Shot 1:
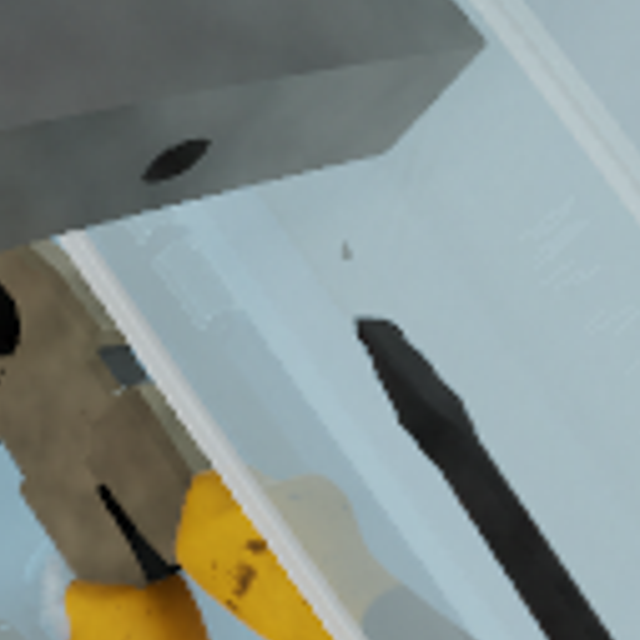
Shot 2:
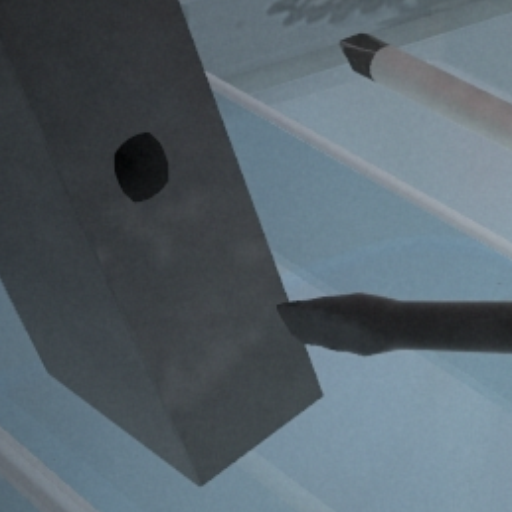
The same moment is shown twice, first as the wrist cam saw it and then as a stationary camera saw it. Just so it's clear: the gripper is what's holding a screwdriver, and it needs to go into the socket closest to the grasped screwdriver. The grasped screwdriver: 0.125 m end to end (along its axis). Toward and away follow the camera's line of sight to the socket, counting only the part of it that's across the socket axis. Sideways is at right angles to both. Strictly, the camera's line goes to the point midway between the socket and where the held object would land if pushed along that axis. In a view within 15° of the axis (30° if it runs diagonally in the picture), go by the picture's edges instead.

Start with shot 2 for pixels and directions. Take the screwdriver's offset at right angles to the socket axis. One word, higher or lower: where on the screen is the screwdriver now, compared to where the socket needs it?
lower
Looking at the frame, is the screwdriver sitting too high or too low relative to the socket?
Too low
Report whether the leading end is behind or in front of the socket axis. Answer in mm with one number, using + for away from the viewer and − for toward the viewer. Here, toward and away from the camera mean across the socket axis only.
8
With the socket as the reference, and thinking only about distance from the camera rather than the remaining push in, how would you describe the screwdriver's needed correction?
Closer to the camera
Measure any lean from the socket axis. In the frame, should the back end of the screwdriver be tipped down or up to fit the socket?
down
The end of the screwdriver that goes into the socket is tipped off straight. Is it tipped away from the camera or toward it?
away
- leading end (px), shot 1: (370, 320)
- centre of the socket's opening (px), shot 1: (176, 160)
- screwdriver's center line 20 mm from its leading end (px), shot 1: (482, 490)
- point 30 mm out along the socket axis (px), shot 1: (383, 437)
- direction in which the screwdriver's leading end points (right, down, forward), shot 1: [-0.51, -0.78, 0.37]
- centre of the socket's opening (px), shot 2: (141, 167)
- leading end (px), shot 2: (287, 322)
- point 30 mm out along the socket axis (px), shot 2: (336, 284)
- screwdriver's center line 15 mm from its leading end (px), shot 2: (392, 325)
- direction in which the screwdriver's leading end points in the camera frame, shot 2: [-0.74, -0.04, 0.67]
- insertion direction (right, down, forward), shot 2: [-0.71, -0.41, 0.57]
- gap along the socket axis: 20 mm
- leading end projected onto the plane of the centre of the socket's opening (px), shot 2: (167, 246)
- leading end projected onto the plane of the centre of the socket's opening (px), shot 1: (242, 150)
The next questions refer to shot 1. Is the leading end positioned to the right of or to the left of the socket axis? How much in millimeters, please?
right, 5 mm
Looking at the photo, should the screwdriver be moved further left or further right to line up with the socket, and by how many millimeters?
Further left, 5 mm
